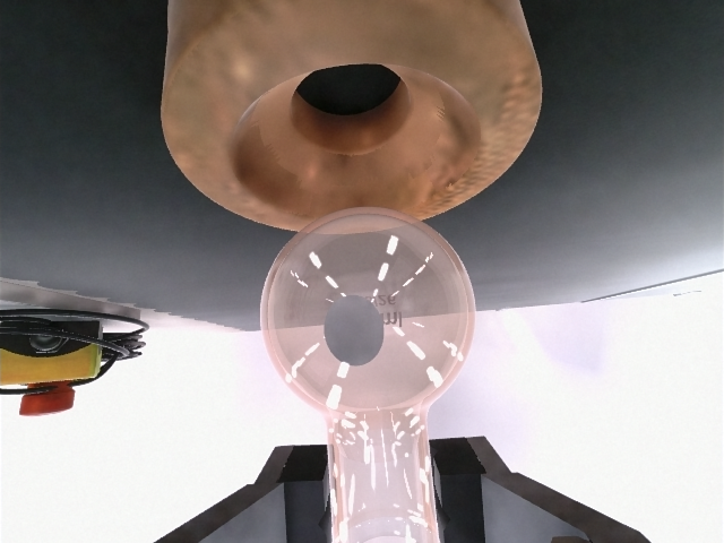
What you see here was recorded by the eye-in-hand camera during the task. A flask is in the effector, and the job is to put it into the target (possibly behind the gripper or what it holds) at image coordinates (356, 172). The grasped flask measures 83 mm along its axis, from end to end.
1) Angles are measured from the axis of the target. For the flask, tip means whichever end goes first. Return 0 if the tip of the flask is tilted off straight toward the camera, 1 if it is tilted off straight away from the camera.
0

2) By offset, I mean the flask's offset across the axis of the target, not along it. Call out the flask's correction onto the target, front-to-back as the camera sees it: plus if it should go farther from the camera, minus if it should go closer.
-8 mm

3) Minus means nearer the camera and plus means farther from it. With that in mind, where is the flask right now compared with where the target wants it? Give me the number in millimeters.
+8 mm
